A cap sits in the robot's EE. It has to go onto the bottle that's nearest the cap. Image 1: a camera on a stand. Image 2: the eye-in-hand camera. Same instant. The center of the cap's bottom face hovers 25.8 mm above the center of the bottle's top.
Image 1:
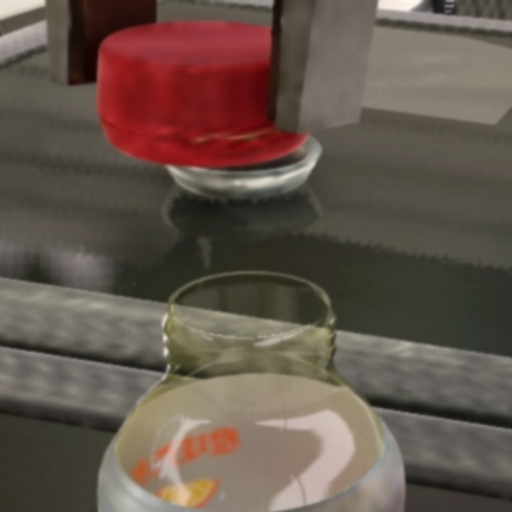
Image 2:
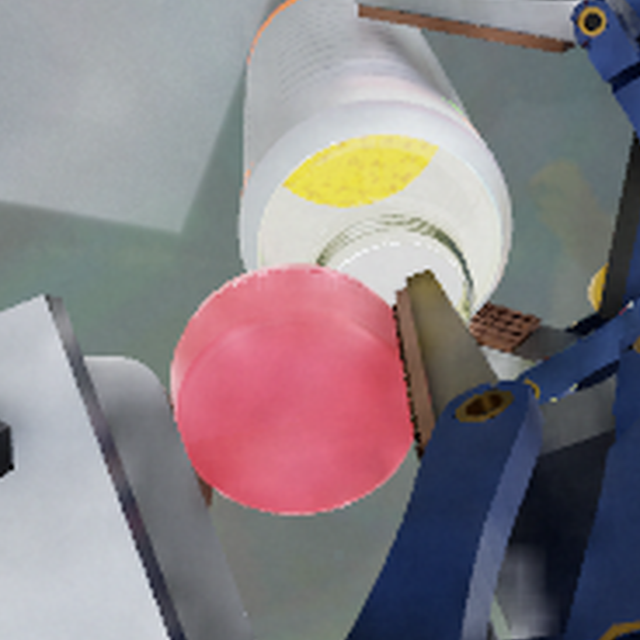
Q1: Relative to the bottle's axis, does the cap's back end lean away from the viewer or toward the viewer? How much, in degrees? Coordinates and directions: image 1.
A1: 0 degrees
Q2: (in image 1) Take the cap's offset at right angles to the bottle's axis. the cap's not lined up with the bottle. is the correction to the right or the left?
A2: to the right
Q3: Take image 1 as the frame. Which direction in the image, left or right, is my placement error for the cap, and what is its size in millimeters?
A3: Left, 6 mm
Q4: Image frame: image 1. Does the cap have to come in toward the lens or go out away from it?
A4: in
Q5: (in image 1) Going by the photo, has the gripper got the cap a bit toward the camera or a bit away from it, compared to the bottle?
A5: A bit away from the camera, 19 mm.
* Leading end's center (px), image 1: (209,137)
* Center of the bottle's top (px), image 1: (249,303)
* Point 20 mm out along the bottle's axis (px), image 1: (246,200)
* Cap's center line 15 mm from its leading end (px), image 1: (205,57)
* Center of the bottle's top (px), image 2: (394,312)
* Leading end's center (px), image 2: (294,362)
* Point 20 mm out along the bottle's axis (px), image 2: (406,364)
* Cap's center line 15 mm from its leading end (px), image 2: (297,411)
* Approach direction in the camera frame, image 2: [-0.05, -0.48, 0.87]
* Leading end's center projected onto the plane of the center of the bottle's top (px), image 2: (290,293)
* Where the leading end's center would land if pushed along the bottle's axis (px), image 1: (214,263)
